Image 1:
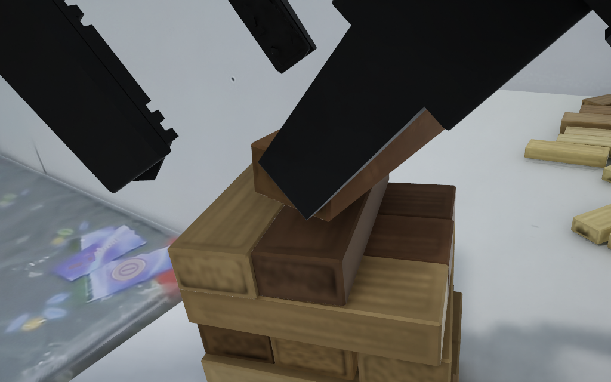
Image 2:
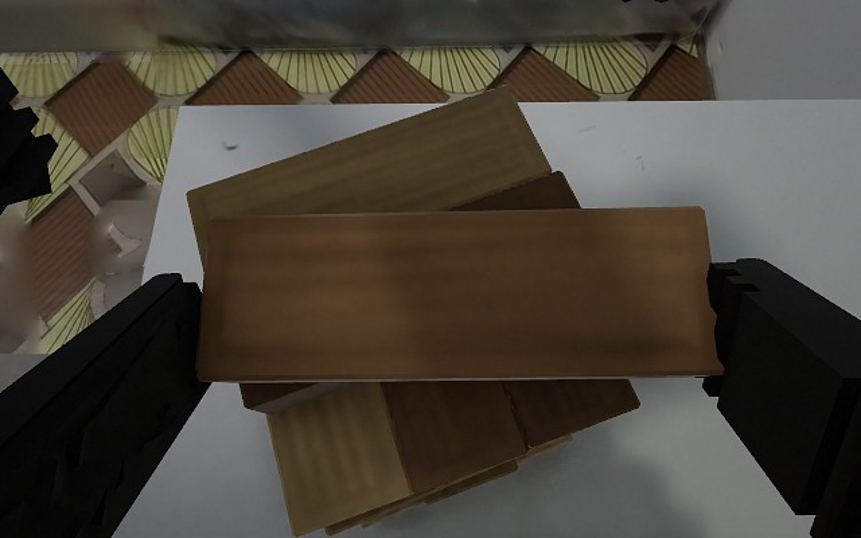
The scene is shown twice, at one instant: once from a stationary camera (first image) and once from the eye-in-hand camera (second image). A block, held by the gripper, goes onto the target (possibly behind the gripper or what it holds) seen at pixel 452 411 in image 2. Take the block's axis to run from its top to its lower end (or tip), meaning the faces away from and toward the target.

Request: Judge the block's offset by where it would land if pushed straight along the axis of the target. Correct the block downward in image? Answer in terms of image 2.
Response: Yes
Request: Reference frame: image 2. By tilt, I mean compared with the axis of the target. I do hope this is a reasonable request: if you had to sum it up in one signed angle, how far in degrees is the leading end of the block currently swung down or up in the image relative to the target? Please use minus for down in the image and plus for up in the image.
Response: +7°
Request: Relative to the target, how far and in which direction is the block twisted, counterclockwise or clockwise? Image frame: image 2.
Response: It's twisted 19° clockwise.
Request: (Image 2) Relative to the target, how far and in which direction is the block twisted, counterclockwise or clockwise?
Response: It's twisted 19° clockwise.
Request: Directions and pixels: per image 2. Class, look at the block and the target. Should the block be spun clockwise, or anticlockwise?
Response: anticlockwise
